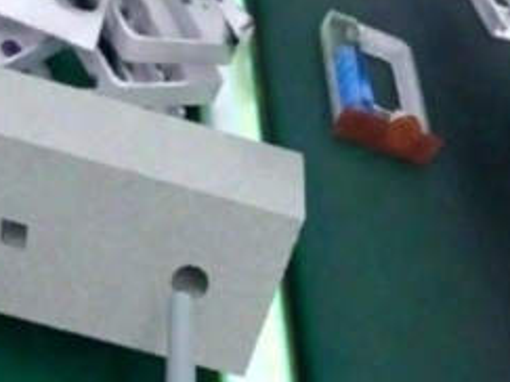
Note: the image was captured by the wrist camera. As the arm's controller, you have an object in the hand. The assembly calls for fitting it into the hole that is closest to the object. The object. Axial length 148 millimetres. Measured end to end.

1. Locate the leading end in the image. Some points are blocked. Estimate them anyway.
(180, 302)
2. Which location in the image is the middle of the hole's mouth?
(190, 282)
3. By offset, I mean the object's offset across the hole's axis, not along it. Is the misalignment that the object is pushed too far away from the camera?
No
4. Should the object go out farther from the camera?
Yes
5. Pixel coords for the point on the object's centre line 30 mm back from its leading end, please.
(180, 360)
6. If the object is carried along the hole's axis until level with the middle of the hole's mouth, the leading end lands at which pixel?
(190, 255)
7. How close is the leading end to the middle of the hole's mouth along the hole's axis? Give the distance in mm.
29.4 mm
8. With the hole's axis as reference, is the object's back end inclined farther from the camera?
No
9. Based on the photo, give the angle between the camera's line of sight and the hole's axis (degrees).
28°
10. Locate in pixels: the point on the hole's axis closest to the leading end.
(180, 331)
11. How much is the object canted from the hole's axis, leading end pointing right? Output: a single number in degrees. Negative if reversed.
-6
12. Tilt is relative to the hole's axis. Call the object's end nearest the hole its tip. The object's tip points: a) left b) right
a
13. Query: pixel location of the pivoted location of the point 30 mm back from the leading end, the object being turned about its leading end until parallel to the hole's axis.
(167, 362)
